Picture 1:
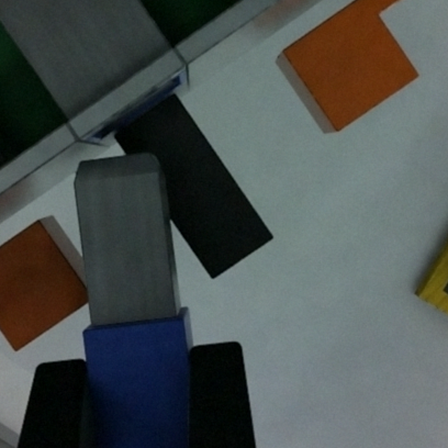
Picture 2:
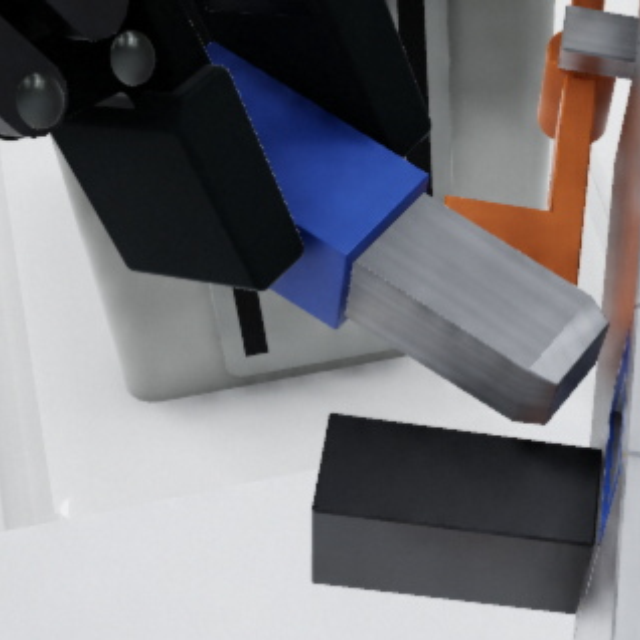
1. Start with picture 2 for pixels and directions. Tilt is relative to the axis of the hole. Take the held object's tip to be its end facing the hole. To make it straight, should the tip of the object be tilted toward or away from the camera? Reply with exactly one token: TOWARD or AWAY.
AWAY

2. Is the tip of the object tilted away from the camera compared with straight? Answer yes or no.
no

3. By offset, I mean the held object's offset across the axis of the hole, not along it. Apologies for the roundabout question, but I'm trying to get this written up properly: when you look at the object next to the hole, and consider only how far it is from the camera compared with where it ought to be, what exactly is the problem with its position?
It's too far from the camera

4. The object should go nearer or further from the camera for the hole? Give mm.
Nearer, 3.2 mm.

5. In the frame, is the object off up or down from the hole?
up

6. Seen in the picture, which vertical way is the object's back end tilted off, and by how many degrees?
Up, 24°

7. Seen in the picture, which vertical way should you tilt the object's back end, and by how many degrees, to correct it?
Down, 24°

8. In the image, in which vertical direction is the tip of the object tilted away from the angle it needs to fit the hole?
Down
